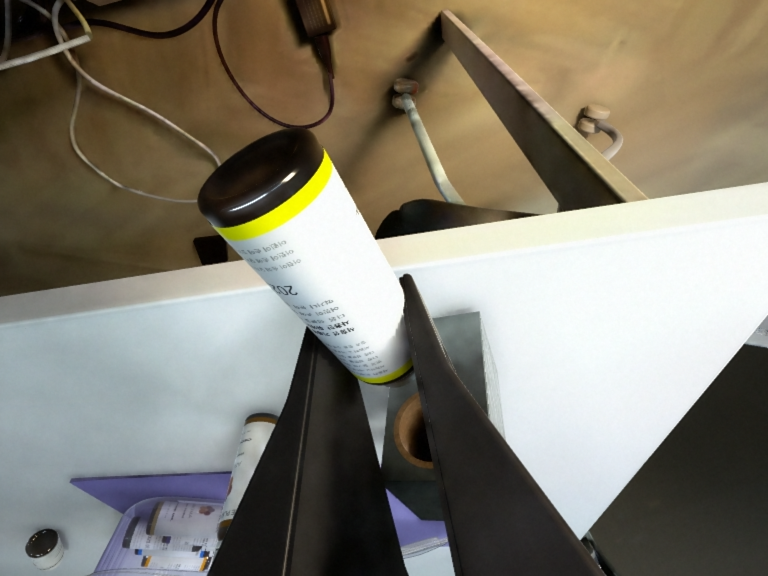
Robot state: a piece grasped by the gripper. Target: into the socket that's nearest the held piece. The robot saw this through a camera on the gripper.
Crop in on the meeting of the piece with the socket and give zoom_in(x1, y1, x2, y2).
zoom_in(210, 30, 660, 480)
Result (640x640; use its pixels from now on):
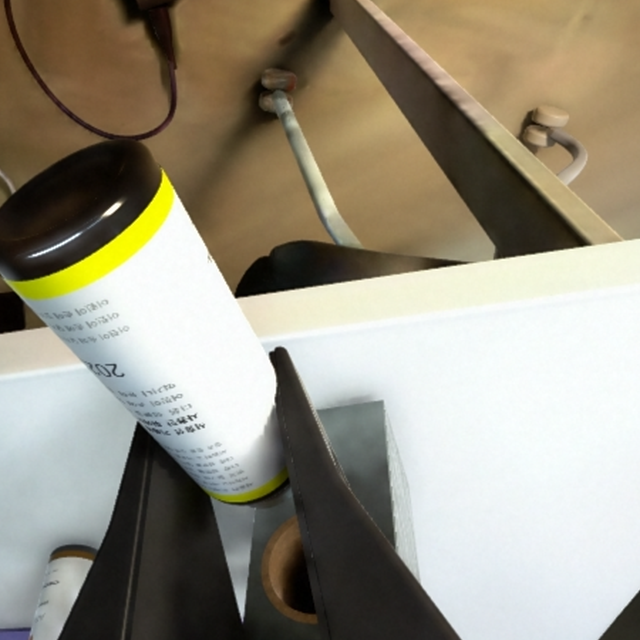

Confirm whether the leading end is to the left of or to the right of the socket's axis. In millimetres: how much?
Left, 0.4 mm

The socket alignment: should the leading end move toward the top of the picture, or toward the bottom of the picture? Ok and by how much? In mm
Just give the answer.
Down, 4.0 mm

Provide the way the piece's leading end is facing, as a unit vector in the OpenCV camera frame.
[0.38, 0.62, 0.68]

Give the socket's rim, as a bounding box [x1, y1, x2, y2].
[268, 516, 365, 614]

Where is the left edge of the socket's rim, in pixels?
(268, 570)

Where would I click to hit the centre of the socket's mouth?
(315, 562)

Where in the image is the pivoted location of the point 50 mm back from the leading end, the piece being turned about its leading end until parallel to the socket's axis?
(156, 292)

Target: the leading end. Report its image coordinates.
(267, 473)

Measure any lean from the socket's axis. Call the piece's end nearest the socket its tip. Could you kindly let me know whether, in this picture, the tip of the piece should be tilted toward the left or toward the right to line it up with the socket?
The tip should be tilted toward the left.

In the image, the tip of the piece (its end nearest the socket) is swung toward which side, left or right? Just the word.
right

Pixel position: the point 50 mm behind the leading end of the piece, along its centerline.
(146, 307)

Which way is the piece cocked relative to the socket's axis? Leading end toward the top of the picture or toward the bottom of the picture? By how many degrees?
Up, 3°

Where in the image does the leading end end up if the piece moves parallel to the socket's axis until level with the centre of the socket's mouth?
(312, 547)
